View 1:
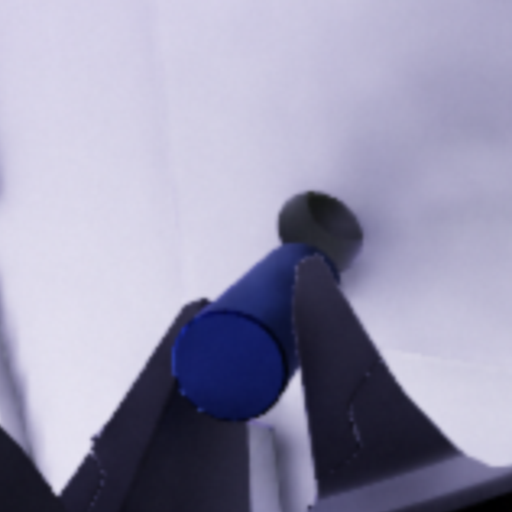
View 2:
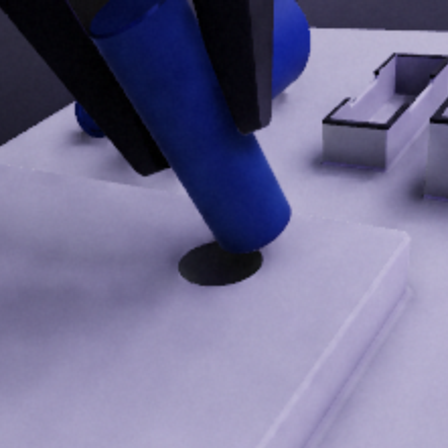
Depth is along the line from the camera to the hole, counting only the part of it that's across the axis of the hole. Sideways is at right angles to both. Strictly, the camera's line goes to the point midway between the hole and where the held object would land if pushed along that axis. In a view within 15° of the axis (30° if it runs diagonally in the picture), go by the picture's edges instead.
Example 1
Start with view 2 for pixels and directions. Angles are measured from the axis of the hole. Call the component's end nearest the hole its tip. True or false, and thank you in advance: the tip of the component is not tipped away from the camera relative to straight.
False

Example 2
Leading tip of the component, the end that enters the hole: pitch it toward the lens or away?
Toward the lens

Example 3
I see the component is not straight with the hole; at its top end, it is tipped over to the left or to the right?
It is tipped to the left.

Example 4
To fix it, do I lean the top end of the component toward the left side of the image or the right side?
Right side

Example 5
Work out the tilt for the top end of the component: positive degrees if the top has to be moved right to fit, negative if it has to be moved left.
+20°

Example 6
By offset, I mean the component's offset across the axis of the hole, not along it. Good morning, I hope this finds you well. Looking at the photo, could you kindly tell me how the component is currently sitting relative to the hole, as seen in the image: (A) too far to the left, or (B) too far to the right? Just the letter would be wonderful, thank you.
B

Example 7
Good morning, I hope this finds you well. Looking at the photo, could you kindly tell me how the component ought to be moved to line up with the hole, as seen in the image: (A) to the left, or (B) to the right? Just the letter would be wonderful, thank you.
A

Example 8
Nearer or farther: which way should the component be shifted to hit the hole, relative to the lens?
Nearer
